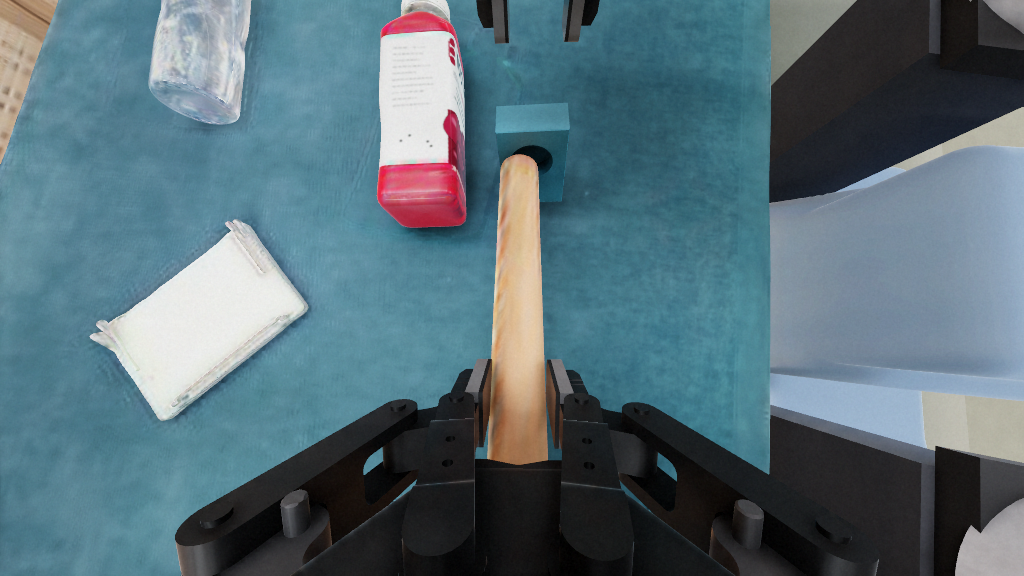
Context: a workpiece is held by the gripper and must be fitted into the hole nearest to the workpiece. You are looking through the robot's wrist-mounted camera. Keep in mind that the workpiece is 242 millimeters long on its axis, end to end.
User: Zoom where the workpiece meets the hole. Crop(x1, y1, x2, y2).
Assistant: crop(420, 110, 630, 320)
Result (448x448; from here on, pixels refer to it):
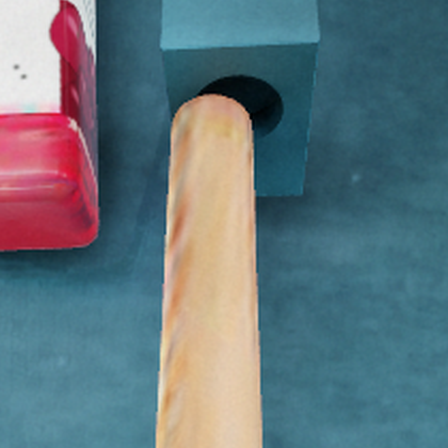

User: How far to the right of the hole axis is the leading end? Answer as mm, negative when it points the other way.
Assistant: -8.3

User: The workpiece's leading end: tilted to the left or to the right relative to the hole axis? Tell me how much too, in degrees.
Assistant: 0°

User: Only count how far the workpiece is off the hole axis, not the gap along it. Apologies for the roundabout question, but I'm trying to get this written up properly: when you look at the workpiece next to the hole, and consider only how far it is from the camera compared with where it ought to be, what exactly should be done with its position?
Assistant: Move it closer to the camera

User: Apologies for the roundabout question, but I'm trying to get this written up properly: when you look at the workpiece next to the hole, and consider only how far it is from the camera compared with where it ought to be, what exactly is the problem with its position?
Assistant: It's too far from the camera

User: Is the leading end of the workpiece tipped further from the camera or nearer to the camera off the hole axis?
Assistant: Further

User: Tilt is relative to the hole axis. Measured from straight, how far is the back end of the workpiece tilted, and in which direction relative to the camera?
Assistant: 6°, toward the camera

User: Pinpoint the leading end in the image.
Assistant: [211, 126]

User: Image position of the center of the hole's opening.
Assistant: [237, 112]

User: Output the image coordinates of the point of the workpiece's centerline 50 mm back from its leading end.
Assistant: [211, 244]

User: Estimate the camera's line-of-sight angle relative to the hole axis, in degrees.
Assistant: 46°

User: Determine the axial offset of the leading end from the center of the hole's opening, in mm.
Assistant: 2.2 mm

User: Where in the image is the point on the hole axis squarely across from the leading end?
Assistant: [237, 117]

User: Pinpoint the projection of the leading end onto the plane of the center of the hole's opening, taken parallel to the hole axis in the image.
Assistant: [211, 121]
